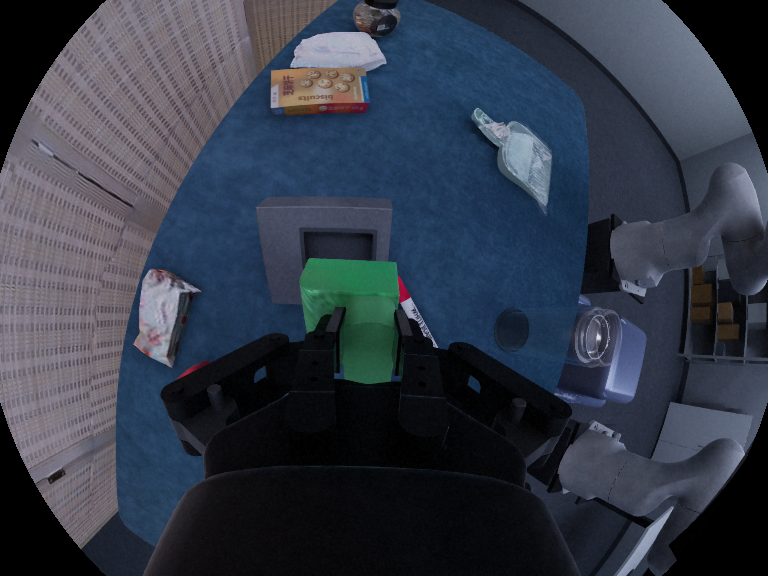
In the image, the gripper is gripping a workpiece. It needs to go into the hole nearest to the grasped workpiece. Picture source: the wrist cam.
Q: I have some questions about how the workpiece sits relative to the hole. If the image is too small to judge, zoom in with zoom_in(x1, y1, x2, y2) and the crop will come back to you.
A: zoom_in(220, 200, 470, 450)
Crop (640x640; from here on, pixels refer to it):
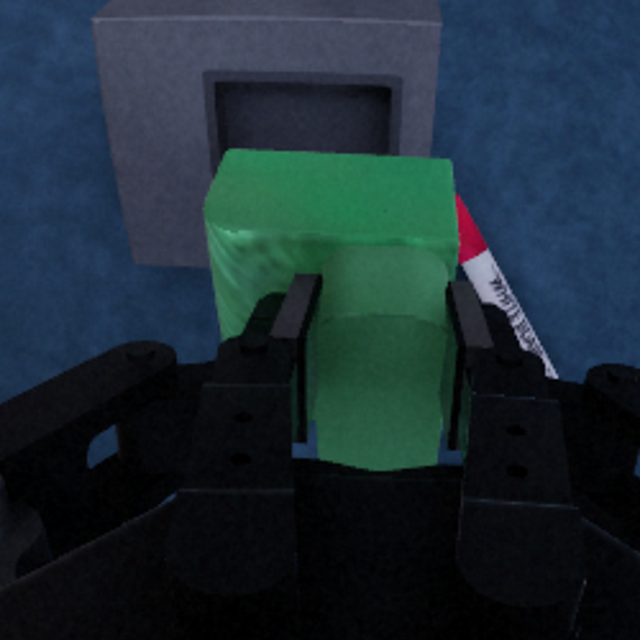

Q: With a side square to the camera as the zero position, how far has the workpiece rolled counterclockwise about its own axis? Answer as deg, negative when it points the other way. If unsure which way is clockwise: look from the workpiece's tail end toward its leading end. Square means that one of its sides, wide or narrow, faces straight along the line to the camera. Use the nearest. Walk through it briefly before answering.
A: Across its leading end, its midline runs from [234, 244] to [442, 254]
Square to the camera, that would run from [234, 235] to [440, 262]
So it's rolled about 6° counterclockwise
Final answer: 6

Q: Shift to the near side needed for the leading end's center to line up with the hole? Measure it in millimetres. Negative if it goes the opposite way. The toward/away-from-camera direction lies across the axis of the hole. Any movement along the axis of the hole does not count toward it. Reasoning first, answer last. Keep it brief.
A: Leading end at [337, 249], hole at [302, 166]
Gap along the axis ≈ 63.8 mm
Pushed straight in, it lands at [349, 141]
Its miss has a component of 31.9 px to the near side
Scale that way ≈ 2.37 px/mm
Offset = 31.9 / 2.37 = 13.5 mm
Final answer: -13.5
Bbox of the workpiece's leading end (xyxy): [225, 146, 452, 334]
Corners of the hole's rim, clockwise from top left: [213, 81], [392, 85], [384, 242], [227, 236]
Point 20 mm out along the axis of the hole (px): [296, 195]
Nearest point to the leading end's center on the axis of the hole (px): [279, 276]
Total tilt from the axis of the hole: 1 degree
